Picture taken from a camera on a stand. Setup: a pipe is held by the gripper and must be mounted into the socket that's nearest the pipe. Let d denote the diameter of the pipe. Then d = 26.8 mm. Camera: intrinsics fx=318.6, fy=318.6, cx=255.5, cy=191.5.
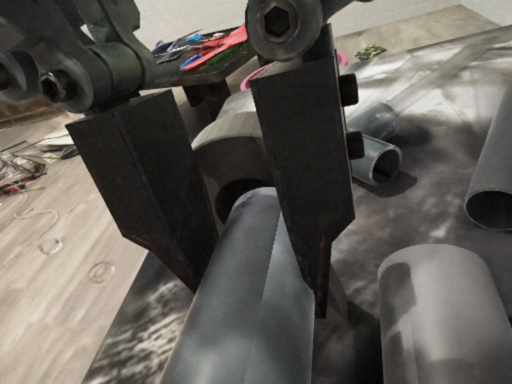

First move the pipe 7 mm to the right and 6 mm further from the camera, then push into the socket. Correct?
No. That move goes the wrong way. Tilt the pipe's rear end 4.7° further from the camera, pivoting on its leading end. Shift the pipe 7 mm to the left and 6 mm further from the camera. Then push it straight in.

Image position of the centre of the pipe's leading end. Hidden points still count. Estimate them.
(273, 223)

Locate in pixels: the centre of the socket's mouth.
(254, 211)

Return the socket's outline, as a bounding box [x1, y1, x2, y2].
[214, 178, 296, 240]

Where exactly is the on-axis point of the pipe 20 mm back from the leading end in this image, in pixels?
(262, 274)

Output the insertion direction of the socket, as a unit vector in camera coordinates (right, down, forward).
[0.17, -0.63, 0.76]

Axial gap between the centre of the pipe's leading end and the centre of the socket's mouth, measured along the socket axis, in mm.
9 mm

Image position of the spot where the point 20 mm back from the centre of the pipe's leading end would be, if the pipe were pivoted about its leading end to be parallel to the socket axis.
(263, 278)

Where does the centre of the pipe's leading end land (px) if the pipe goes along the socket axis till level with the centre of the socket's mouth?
(277, 204)

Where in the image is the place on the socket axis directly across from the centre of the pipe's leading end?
(249, 230)

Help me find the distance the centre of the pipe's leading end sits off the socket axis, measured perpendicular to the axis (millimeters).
9
